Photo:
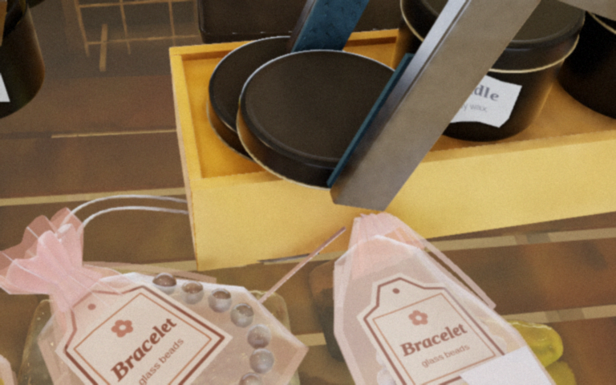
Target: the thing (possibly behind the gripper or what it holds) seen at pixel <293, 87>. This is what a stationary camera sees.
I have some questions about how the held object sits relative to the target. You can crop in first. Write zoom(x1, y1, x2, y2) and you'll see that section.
zoom(140, 0, 520, 380)
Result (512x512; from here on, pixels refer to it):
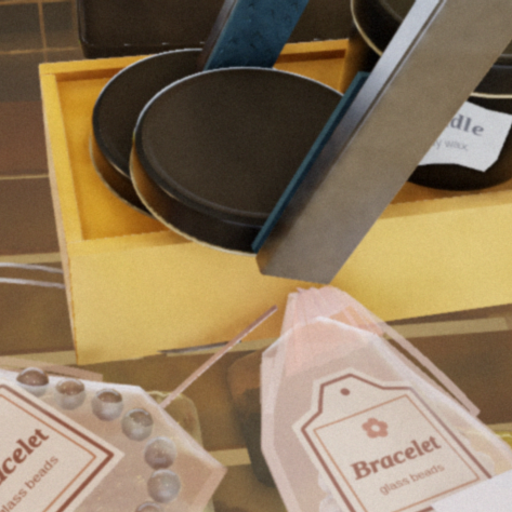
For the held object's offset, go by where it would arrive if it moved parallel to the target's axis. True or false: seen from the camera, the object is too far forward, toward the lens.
True
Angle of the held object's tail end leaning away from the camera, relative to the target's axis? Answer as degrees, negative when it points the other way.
+4
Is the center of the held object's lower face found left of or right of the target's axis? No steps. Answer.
right
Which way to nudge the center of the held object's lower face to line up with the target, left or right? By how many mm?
left, 15.1 mm
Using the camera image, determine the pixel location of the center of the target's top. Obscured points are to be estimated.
(206, 118)
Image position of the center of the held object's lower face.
(256, 167)
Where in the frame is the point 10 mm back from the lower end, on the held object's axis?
(259, 138)
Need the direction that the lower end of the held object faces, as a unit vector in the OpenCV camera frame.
[-0.07, 0.69, 0.72]
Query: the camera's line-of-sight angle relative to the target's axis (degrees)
48°
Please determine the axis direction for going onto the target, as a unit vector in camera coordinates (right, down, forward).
[-0.08, 0.64, 0.77]
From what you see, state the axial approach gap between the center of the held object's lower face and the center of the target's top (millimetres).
4.1 mm
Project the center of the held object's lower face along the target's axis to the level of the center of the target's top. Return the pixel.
(254, 178)
